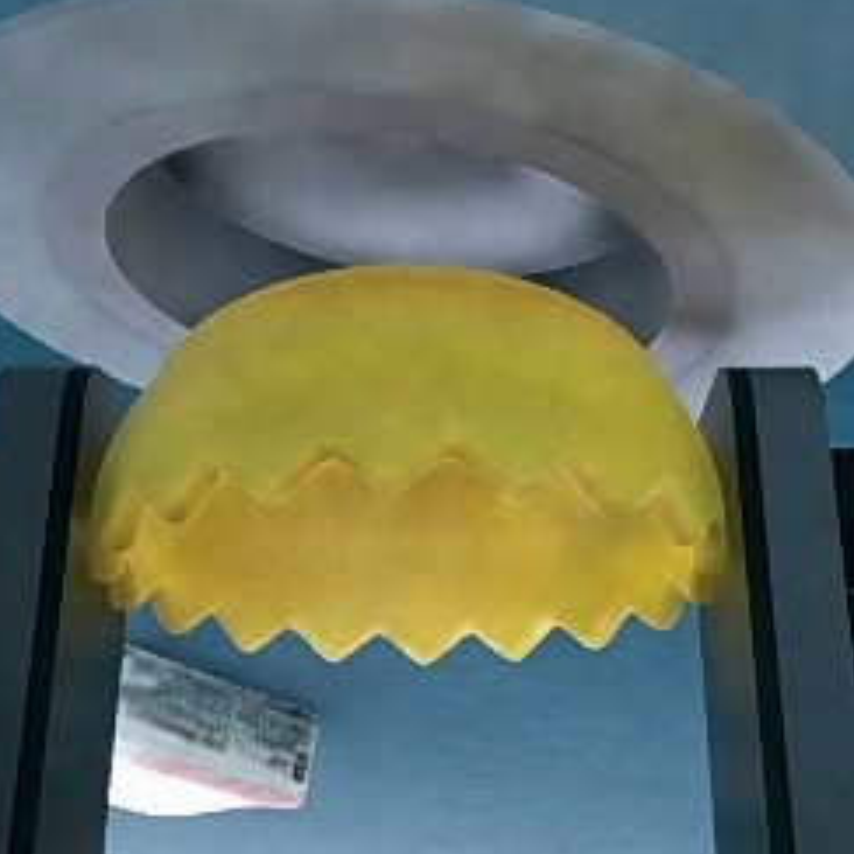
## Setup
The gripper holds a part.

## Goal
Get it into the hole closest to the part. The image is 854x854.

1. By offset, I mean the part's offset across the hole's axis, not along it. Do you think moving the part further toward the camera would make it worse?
Yes
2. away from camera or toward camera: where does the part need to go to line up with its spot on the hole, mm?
away from camera, 3 mm
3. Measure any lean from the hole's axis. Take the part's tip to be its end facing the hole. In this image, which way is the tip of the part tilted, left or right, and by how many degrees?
Left, 7 degrees
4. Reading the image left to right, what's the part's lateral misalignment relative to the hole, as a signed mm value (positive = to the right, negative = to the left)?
+3 mm
